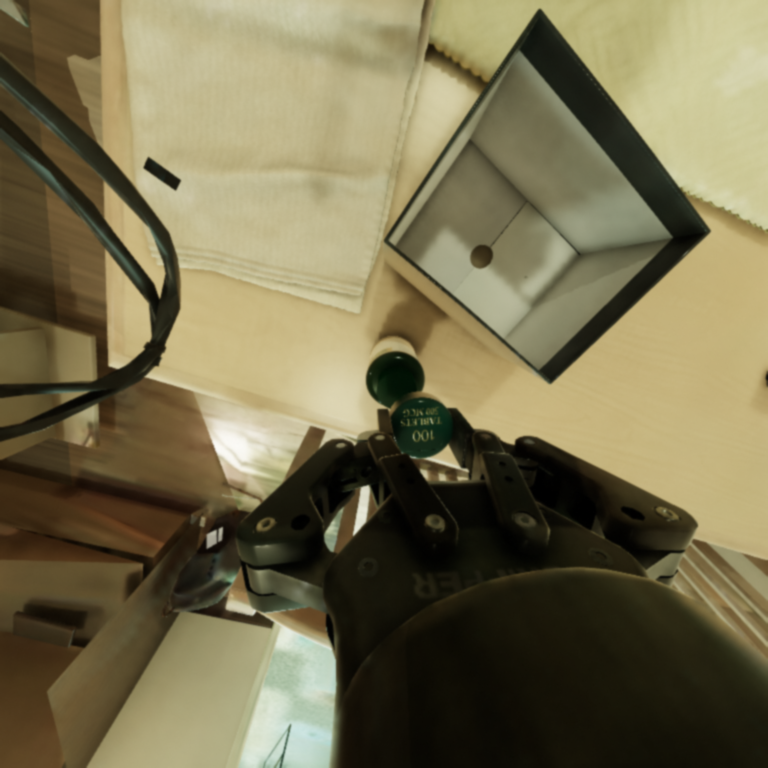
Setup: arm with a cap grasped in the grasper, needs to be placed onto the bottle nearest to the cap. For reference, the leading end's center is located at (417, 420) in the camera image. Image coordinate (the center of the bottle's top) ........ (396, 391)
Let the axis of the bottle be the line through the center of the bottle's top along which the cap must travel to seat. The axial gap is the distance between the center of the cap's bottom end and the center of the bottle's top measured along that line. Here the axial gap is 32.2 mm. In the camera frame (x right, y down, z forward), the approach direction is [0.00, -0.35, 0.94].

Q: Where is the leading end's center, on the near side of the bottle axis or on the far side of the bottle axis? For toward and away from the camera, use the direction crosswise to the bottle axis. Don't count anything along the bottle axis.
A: Far side
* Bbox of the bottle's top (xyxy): [376, 372, 417, 409]
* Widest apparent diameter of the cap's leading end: 60 px
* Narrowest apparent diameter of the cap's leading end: 56 px
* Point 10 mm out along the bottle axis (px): (397, 396)
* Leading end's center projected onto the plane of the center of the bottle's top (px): (412, 400)
